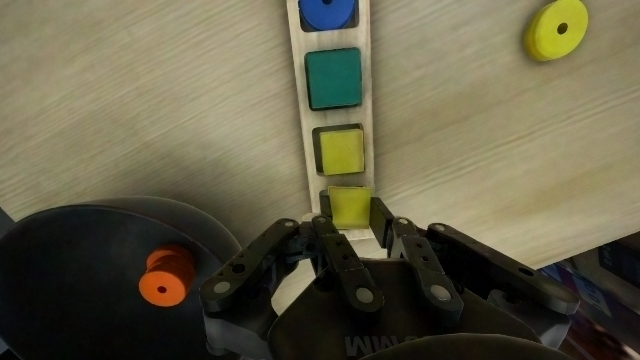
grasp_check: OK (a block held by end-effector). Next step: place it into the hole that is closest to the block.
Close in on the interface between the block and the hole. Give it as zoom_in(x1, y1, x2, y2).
zoom_in(280, 160, 380, 260)
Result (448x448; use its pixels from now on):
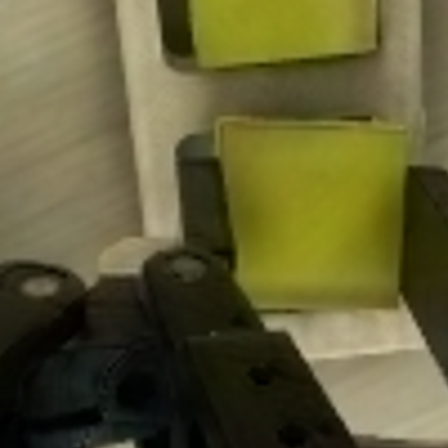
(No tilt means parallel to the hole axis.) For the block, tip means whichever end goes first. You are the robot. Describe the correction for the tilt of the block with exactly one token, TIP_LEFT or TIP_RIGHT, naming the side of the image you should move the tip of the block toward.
TIP_RIGHT
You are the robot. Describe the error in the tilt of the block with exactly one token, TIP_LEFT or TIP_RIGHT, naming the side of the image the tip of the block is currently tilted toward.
TIP_LEFT
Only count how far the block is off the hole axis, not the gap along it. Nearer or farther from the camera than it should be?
nearer
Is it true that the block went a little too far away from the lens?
No
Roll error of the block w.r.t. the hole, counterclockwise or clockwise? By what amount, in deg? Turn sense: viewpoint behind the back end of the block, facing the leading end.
9 deg clockwise
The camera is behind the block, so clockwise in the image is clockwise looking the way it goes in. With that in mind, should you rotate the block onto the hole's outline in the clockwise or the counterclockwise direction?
Rotate it in the counterclockwise direction.
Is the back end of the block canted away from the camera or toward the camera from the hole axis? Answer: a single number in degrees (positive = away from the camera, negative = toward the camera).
-13
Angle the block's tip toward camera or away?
toward
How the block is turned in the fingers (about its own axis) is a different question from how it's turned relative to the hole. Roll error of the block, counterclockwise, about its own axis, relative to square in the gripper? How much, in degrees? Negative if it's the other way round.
0
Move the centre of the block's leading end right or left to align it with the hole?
left
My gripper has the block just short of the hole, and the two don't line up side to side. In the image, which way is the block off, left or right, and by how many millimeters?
Right, 3.4 mm
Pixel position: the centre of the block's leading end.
(300, 207)
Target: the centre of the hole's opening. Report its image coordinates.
(285, 221)
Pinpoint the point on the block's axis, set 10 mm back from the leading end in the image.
(310, 217)
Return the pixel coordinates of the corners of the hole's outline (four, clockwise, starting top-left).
(171, 136), (385, 113), (392, 301), (192, 323)
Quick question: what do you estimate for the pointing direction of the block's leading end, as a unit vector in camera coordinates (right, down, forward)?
[-0.04, -0.05, 1.00]
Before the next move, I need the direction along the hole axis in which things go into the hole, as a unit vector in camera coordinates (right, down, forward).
[-0.04, -0.29, 0.96]
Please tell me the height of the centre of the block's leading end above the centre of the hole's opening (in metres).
0.0069
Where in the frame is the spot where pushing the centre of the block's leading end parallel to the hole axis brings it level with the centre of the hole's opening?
(294, 192)
